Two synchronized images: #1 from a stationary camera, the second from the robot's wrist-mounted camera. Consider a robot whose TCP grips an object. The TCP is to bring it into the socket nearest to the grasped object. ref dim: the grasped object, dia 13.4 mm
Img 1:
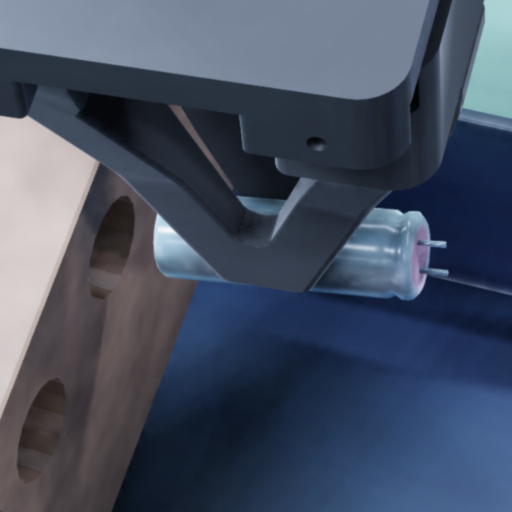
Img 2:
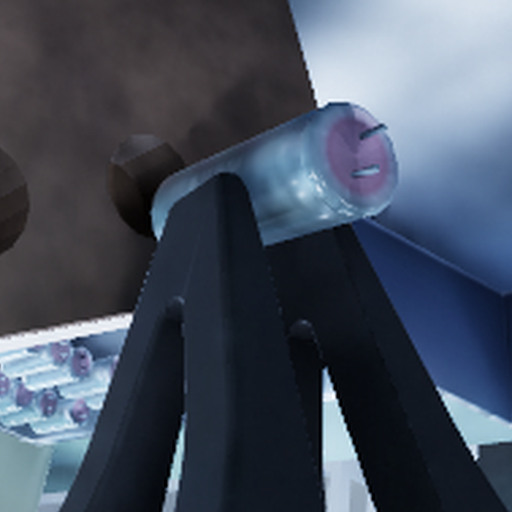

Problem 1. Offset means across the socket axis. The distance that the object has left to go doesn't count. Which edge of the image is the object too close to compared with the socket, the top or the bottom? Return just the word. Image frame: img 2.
bottom
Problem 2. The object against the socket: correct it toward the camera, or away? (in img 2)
away
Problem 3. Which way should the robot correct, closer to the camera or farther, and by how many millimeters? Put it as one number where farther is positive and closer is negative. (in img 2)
+4 mm
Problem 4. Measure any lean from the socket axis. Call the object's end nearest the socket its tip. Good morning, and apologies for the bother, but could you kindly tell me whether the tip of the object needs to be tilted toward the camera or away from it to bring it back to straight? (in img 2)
Toward
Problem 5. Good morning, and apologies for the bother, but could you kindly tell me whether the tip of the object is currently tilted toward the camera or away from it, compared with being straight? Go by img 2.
Away
